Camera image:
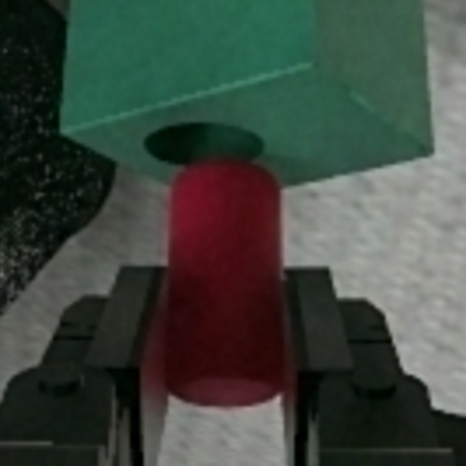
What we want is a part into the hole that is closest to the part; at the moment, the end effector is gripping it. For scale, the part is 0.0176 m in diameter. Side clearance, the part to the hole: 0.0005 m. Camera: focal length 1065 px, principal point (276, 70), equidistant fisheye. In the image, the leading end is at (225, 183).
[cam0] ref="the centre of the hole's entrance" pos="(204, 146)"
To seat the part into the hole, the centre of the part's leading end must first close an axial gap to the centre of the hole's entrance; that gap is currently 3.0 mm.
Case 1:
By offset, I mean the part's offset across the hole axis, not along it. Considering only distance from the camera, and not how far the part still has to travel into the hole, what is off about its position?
It is too far from the camera
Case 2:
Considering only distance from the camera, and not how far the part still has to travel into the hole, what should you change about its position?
Move it closer to the camera
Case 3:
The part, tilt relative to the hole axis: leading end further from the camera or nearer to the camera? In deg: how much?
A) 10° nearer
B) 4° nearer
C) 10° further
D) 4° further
C
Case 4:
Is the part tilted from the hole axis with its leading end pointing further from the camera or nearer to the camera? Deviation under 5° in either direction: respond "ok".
Further
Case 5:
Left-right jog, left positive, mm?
3 mm
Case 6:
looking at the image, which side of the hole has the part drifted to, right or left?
right
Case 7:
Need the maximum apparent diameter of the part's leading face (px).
110 px
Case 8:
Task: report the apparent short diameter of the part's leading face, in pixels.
54 px
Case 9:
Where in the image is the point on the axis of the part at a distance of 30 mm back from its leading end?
(225, 362)
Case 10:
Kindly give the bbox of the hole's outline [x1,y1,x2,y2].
[143, 122, 264, 167]
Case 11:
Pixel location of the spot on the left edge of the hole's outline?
(143, 145)
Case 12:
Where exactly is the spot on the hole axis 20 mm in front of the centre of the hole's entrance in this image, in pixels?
(202, 273)
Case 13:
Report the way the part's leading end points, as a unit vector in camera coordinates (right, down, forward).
[-0.02, -0.81, 0.58]
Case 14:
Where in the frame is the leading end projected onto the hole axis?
(203, 164)
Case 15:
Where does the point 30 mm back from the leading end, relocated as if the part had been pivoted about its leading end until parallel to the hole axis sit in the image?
(224, 371)
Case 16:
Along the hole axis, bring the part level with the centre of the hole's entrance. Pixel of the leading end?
(225, 165)
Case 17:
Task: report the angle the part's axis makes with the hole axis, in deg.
10°
